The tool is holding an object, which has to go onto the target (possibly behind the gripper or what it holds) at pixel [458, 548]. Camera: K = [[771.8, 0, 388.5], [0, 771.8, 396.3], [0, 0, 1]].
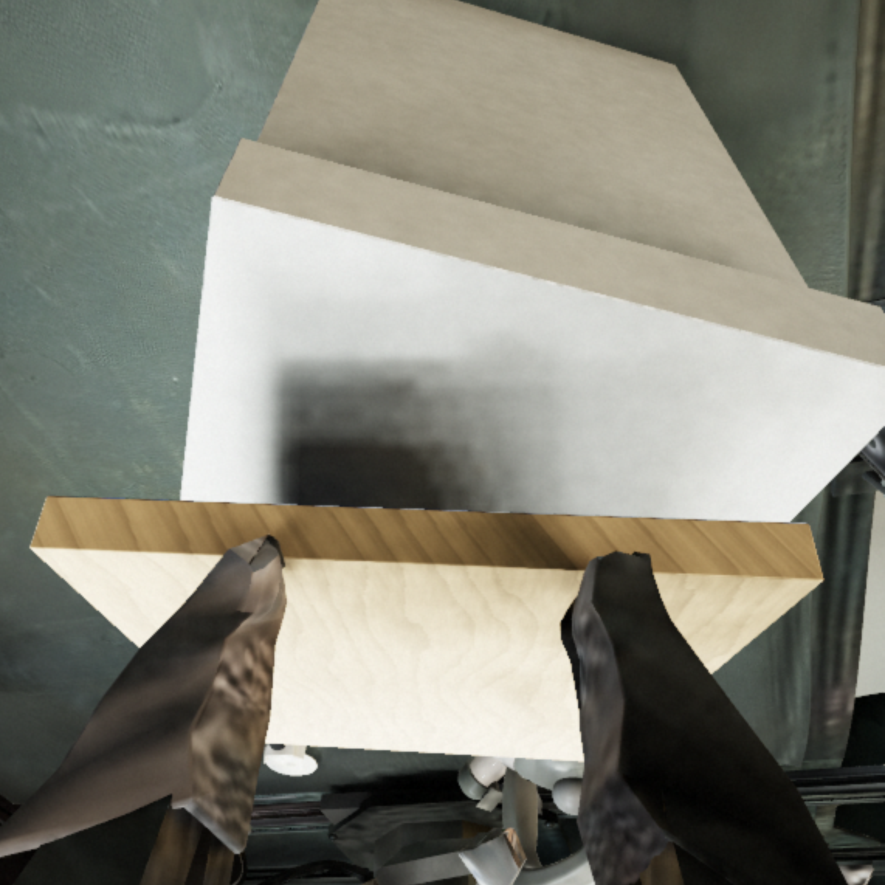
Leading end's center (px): (419, 653)
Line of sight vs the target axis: 53°
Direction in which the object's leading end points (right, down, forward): [0.06, -0.83, 0.55]
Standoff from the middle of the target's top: 24.8 mm
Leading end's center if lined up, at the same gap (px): (459, 658)
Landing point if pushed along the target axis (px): (423, 544)
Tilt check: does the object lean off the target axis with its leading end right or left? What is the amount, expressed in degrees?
1° right
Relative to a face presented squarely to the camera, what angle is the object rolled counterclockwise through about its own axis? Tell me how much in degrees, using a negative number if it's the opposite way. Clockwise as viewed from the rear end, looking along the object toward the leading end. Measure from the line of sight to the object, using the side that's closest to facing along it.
1
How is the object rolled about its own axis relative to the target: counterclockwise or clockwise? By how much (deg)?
16° counterclockwise
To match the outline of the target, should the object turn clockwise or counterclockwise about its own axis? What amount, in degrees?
16° clockwise
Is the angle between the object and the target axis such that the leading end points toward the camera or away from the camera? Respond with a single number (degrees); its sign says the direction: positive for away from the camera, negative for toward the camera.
-14
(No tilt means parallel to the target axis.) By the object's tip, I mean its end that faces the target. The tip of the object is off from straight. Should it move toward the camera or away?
away
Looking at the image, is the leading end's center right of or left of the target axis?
Left
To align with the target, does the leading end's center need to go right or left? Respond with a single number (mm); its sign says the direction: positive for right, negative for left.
7.3
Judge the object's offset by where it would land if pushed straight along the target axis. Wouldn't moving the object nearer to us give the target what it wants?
No
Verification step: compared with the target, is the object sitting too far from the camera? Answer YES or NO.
NO
